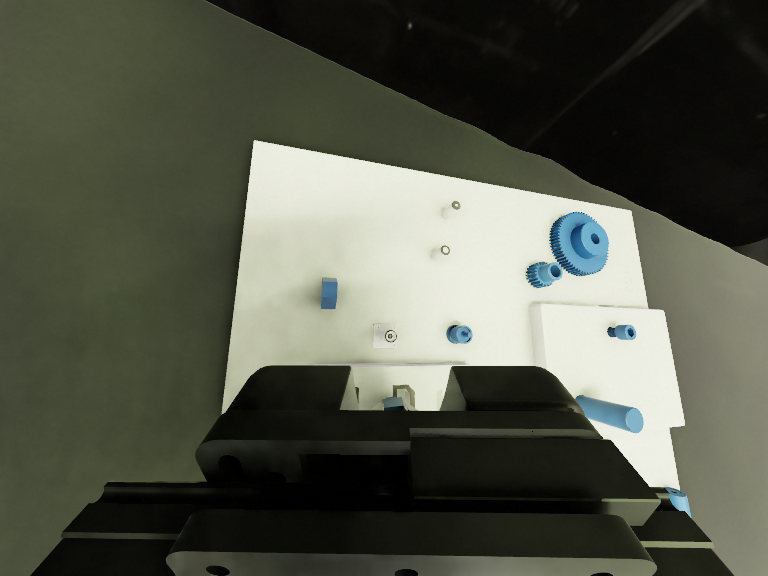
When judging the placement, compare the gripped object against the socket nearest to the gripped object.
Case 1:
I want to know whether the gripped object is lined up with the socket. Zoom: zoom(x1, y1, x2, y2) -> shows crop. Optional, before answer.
zoom(340, 350, 440, 450)
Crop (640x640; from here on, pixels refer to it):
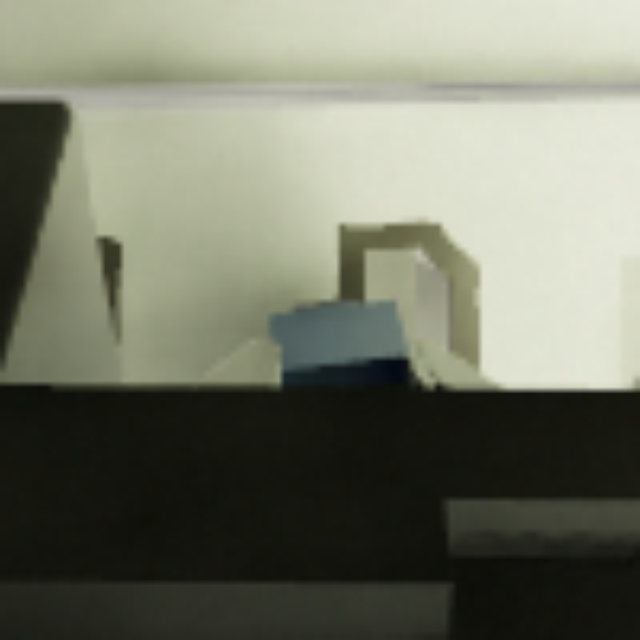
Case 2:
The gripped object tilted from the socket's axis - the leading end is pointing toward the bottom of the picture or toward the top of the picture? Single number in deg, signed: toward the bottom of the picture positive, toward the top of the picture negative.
-2
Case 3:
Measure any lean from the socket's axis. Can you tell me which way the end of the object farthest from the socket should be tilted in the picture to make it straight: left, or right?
Right
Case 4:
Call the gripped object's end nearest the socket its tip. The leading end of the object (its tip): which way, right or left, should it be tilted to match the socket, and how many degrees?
Left, 15°
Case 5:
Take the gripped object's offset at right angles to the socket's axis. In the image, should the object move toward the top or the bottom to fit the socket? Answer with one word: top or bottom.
top
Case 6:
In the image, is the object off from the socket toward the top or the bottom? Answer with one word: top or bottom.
bottom
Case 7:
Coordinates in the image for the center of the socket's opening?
[408, 340]
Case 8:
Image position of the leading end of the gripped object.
[341, 384]
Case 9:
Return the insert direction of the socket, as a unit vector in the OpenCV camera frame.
[-0.26, 0.17, 0.95]
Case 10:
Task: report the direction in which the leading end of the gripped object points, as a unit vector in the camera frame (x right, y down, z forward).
[0.00, 0.13, 0.99]
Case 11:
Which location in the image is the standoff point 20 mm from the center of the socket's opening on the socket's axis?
[478, 395]
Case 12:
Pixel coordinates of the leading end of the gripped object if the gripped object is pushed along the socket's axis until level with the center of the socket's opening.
[328, 372]
